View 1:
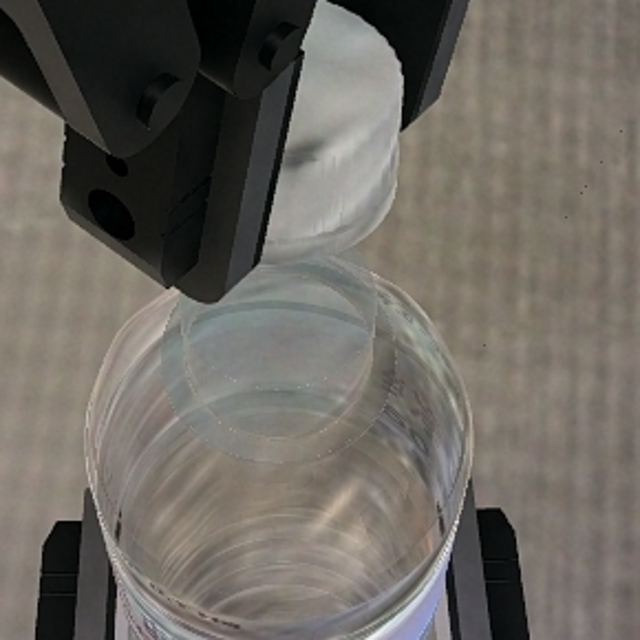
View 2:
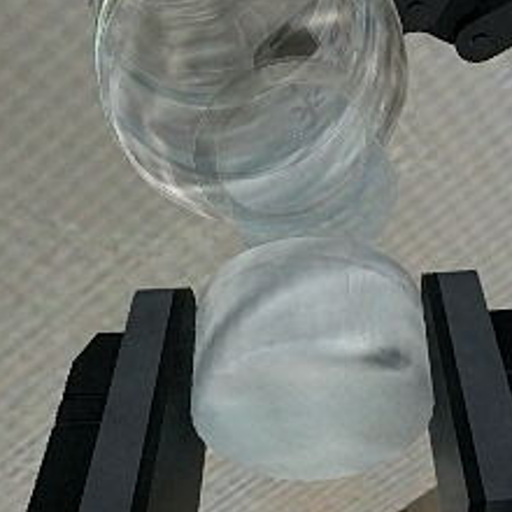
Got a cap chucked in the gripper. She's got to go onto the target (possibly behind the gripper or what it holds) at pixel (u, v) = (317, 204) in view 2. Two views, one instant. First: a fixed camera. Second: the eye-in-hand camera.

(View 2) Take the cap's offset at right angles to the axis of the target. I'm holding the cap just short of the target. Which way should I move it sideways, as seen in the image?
Right.

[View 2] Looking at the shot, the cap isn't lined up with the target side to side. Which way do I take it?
Right

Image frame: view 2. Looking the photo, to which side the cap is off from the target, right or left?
Left

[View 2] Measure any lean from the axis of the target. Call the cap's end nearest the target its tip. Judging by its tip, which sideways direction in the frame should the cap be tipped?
Left

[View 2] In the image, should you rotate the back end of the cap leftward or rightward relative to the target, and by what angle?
Rightward, 14°

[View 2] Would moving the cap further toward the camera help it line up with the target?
Yes

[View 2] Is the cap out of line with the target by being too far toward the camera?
No

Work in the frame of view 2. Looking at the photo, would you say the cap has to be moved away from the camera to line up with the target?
No

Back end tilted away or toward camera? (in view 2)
away

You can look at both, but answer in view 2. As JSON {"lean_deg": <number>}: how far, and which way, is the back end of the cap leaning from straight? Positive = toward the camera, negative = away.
{"lean_deg": -5}

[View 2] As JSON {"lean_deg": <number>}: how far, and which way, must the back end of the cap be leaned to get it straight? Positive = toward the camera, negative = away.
{"lean_deg": 5}
